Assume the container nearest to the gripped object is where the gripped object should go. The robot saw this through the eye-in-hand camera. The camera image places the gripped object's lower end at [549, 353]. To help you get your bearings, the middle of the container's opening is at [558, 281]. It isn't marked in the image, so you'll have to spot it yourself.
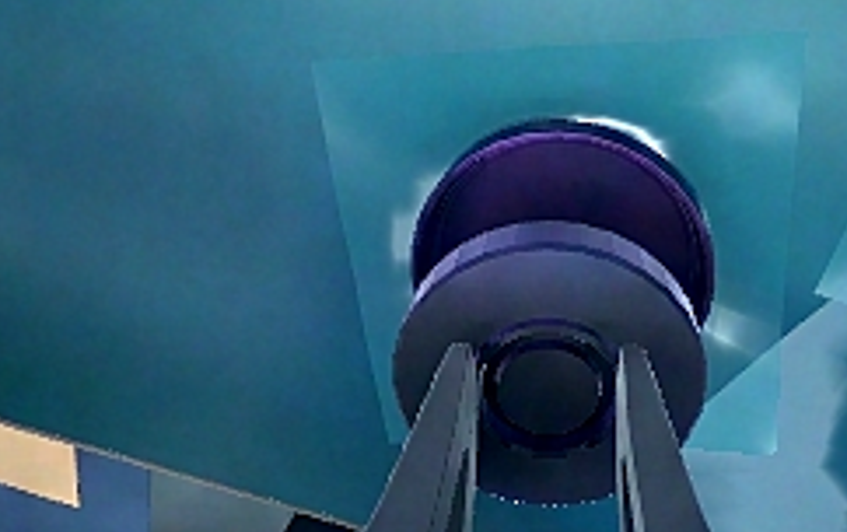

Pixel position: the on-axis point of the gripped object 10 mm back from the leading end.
[548, 383]

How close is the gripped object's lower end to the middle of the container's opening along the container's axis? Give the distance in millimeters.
15.1 mm

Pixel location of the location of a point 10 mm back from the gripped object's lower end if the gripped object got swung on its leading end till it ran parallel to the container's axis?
[543, 383]

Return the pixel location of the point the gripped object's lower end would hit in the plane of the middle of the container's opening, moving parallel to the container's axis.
[557, 314]

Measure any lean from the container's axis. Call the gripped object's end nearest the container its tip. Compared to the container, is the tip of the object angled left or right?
Left.

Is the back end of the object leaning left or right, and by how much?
Right, 5°

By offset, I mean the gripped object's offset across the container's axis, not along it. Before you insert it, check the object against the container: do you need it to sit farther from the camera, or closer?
Closer

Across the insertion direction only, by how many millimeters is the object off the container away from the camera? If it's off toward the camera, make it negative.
+7.6 mm

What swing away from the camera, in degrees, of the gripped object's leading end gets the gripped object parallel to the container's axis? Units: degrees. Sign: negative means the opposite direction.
-1
